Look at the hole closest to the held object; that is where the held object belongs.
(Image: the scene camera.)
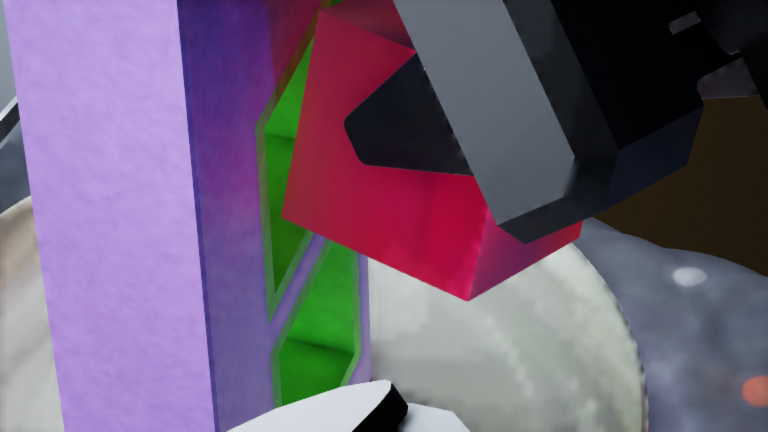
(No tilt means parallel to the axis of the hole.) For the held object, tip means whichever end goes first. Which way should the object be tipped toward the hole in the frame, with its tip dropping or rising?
dropping
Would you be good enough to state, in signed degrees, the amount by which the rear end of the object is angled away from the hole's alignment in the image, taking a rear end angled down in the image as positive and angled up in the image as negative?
+10°
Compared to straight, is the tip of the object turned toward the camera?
No
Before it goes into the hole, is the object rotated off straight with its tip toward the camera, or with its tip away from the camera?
It's rotated with its tip away from the camera.
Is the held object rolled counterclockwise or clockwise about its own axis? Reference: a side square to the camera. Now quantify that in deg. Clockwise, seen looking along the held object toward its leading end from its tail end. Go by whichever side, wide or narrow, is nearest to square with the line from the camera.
Counterclockwise, 26 deg
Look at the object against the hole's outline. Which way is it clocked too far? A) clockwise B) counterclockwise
A
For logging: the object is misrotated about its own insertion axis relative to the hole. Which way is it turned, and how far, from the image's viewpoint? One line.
clockwise 22 degrees
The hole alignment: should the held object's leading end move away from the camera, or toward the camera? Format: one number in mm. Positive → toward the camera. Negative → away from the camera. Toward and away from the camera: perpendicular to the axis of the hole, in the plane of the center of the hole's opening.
-5.9
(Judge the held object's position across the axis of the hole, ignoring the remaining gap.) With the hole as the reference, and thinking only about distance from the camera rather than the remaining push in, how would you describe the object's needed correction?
Further from the camera
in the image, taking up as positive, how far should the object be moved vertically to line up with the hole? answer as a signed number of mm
-13.9 mm
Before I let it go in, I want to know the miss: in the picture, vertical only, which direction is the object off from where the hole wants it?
Up
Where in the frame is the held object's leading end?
(359, 88)
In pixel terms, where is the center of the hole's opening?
(307, 140)
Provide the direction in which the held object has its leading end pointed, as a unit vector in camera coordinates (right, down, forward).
[-0.82, -0.37, 0.43]
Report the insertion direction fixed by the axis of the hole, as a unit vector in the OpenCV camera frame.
[-0.95, -0.21, 0.24]
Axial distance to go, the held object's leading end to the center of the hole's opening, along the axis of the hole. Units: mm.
11.0 mm
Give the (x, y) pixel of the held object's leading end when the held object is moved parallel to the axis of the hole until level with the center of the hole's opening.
(313, 78)
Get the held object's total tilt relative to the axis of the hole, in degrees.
16 deg
